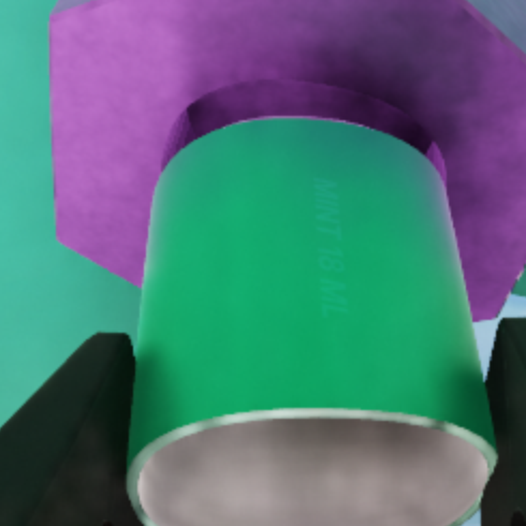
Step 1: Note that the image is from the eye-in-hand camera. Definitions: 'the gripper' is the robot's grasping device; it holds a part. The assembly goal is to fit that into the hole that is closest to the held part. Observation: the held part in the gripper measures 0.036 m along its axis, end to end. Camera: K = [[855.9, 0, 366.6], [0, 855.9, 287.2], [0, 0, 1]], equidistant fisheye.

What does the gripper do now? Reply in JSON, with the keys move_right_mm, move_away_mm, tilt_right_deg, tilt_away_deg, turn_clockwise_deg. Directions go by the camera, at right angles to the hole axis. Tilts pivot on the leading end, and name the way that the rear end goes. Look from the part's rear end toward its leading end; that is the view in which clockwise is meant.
{"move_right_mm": 0.3, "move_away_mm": 1.6, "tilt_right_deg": -7, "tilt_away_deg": 0, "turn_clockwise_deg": 0}
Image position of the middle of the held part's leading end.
[297, 194]
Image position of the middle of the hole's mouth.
[301, 188]
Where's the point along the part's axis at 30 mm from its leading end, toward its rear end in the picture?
[309, 441]
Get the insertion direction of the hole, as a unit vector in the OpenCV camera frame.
[0.03, -0.76, 0.65]
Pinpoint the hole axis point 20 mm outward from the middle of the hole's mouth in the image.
[283, 331]
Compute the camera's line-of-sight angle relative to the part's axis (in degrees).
44.3 degrees
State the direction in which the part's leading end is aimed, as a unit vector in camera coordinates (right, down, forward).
[-0.08, -0.77, 0.63]
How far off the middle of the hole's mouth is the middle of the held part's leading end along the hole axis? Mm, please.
2.7 mm
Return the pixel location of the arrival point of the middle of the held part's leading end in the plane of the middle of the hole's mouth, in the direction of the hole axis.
[300, 177]
